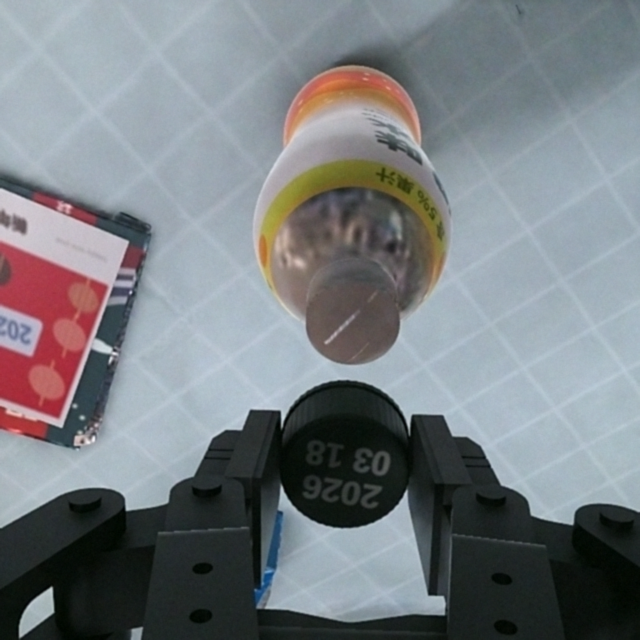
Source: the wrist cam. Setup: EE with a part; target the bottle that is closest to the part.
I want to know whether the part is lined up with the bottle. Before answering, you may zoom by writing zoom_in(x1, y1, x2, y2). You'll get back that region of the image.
zoom_in(200, 250, 520, 570)
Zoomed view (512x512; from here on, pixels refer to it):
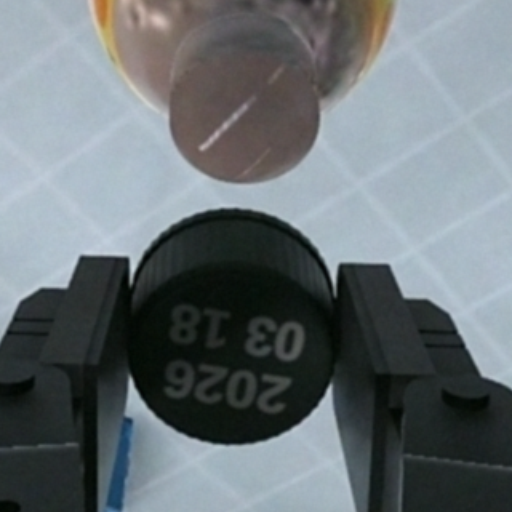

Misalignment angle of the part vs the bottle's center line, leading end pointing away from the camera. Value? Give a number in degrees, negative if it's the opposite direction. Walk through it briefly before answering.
Leading end at (231, 300)
10 mm back along its center line: (231, 335)
If it were straight, that would be at (231, 345)
The difference has a component of 10.1 px towards the camera
At about 5.42 px/mm, that's 10.1 / 5.42 = 1.9 mm
Its back end leans asin(1.9 / 10) = 11° that way, so its leading end points away from the camera
So: 11

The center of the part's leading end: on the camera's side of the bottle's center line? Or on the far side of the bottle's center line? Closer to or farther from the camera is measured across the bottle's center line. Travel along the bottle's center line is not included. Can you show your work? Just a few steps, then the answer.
Leading end at (231, 300), bottle at (244, 121)
Gap along the axis ≈ 27.8 mm
Pushed straight on, it lands at (232, 196)
Its miss has a component of 75.2 px away from the camera
Scale that way ≈ 5.05 px/mm
Offset = 75.2 / 5.05 = 14.9 mm
So: far side

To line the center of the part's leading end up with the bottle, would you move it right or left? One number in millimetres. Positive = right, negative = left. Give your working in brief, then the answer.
Leading end at (231, 300), bottle at (244, 121)
Gap along the axis ≈ 27.8 mm
Pushed straight on, it lands at (232, 196)
Its miss has a component of 12.8 px left
Scale that way ≈ 5.96 px/mm
Offset = 12.8 / 5.96 = 2.1 mm
So: 2.1
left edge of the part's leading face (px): (129, 300)
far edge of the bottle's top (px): (244, 184)
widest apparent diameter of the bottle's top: 152 px
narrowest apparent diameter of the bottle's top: 130 px
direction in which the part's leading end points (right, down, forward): [0.04, -0.32, 0.95]
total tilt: 11 degrees
